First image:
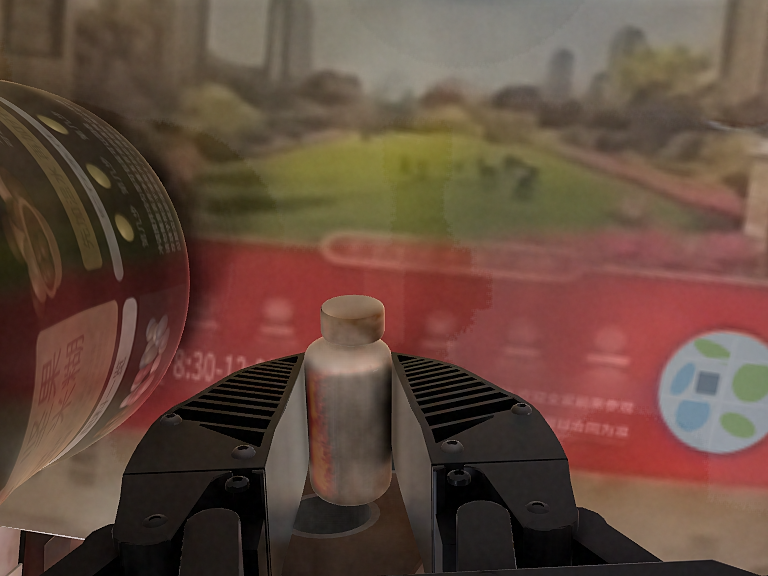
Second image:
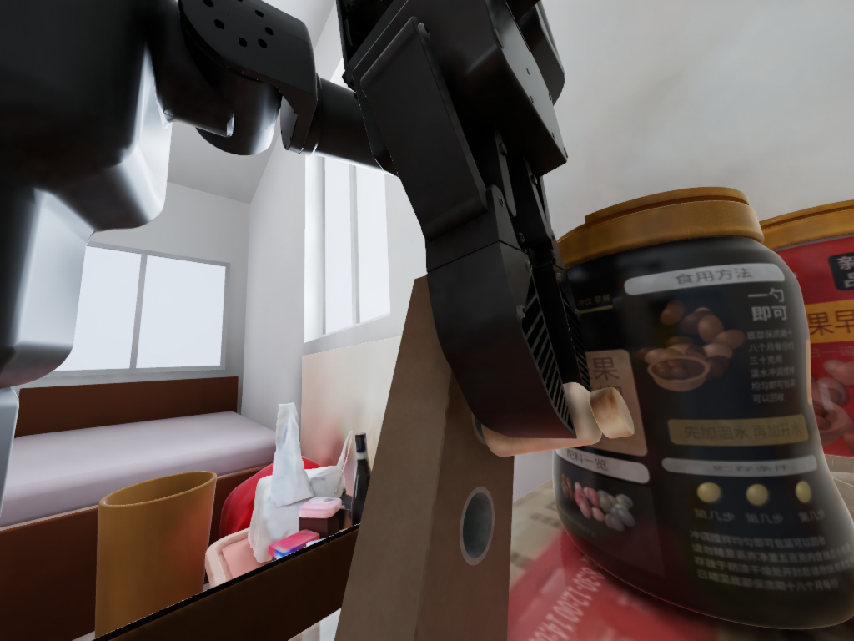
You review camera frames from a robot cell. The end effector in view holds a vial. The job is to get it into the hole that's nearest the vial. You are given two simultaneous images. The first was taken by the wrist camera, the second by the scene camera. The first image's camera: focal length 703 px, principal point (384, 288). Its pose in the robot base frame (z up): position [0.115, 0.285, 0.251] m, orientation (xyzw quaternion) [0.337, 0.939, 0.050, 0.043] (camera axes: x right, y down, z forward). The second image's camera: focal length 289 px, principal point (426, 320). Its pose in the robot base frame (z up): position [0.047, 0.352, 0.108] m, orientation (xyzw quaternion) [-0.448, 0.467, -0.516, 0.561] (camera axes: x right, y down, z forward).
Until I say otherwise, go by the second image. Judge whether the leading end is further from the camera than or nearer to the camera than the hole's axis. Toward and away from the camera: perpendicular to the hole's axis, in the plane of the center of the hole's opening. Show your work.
The second image: leading end at (494, 430), hole at (487, 413)
The first image: leading end at (350, 483), hole at (327, 513)
Let g be the gap along the axis, d the offset away from the second image's camera, and s the offset downward in the second image
s ≈ 6.7 mm
In the second image it looks 2.8 mm out along the axis: 0.87 g + 0.49 d - 0.01 s = 2.8
In the first image it looks 6.0 mm across the axis (right is positive): -0.94 d + 0.34 s = 6.0
Solving: g = 5.5 mm, d = -4.0 mm
Final answer: Nearer

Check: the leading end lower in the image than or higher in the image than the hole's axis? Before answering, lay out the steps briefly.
Leading end at (494, 430), hole at (487, 413)
Gap along the axis ≈ 5.6 mm
Pushed straight in, it lands at (482, 429)
Its miss has a component of 16.1 px toward the bottom of the picture
Scale that way ≈ 2.41 px/mm
Offset = 16.1 / 2.41 = 6.7 mm
Final answer: Lower

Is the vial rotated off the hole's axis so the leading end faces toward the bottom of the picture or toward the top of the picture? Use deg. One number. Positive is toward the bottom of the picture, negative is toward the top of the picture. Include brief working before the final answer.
Leading end at (494, 430)
30 mm back along its center line: (565, 416)
If it were straight, that would be at (571, 438)
The difference has a component of 21.5 px toward the top of the picture
At about 3.02 px/mm, that's 21.5 / 3.02 = 7.1 mm
Its rear end leans asin(7.1 / 30) = 14° that way, so its leading end points toward the bottom of the picture
Final answer: 14

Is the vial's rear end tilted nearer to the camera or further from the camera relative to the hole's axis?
Nearer

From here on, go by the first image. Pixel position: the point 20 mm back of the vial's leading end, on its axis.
(349, 415)

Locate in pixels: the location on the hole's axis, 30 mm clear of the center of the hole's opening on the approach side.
(325, 395)

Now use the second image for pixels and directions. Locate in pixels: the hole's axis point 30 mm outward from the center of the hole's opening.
(557, 417)

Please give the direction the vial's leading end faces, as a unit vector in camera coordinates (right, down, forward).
[-0.70, 0.39, 0.59]

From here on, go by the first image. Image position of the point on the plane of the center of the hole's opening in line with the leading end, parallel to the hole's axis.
(351, 503)

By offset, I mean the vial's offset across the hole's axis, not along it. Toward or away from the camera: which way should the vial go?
Toward the camera

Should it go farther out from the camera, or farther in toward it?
Farther in toward the camera, 5.0 mm.
